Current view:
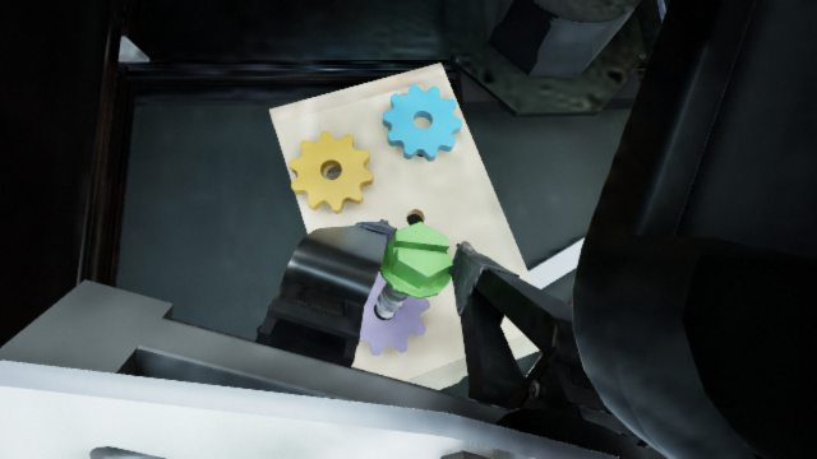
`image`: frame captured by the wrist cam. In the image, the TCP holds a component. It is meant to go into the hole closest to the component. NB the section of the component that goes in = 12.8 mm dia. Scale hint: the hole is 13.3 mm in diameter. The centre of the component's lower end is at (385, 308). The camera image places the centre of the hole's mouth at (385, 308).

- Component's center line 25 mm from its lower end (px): (400, 286)
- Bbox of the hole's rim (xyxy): [373, 297, 396, 320]
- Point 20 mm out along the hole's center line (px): (385, 307)
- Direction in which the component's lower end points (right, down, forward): [-0.32, 0.57, 0.75]

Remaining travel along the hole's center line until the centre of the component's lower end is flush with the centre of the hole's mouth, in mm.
Can't tell exactly from nearly end-on: probably 6 to 30 mm. A look from the side would help.
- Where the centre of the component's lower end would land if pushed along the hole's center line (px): (385, 309)

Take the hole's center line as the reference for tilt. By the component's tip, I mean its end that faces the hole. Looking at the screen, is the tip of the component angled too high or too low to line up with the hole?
Too low

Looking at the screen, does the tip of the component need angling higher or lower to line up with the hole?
Higher

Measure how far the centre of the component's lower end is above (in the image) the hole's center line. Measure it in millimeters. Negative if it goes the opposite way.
-0.6

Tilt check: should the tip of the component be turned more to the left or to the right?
right

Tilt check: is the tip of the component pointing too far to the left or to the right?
left
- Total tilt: 28 degrees
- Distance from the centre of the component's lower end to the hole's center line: 0.6 mm
